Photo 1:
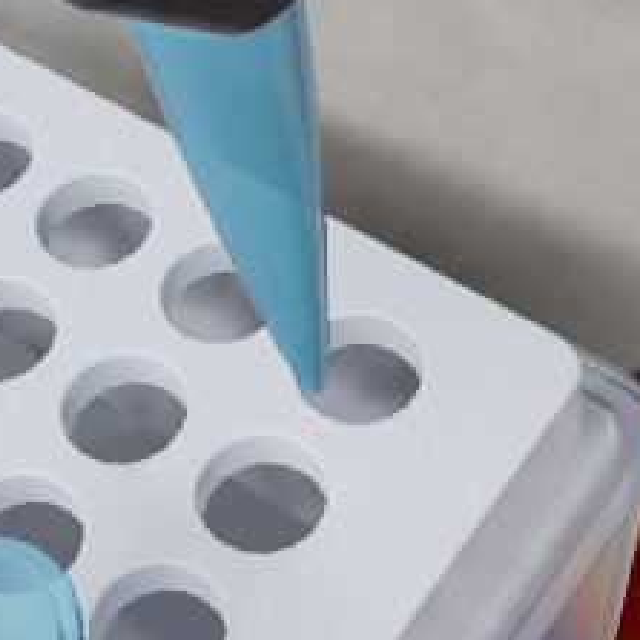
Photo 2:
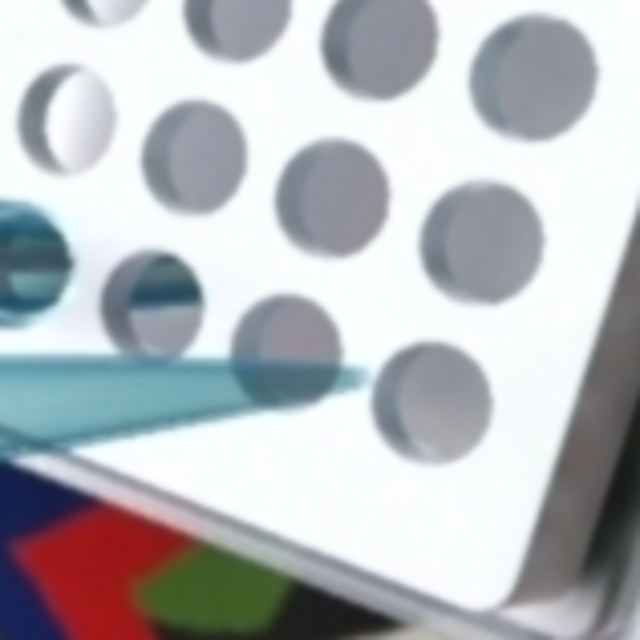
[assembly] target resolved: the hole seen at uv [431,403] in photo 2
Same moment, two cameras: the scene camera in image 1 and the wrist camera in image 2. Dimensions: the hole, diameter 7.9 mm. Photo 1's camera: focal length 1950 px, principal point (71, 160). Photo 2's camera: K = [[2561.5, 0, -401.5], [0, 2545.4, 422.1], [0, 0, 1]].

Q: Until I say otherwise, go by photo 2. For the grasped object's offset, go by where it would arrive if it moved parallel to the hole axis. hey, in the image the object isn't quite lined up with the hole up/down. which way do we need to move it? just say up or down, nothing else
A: down
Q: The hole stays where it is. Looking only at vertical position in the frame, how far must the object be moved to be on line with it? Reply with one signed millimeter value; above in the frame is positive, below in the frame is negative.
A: -2.0 mm
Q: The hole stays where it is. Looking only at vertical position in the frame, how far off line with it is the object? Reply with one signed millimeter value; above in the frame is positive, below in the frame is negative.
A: +2.0 mm
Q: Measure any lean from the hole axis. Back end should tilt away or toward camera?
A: toward
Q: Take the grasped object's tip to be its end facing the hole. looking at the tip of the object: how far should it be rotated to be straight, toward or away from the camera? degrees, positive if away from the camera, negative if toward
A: +12°
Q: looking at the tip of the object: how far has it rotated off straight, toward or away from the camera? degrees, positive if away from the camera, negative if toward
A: -12°
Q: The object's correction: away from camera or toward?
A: Toward the camera.
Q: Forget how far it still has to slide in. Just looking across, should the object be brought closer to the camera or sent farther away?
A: closer
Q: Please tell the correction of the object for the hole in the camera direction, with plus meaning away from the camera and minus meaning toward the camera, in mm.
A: -3.3 mm
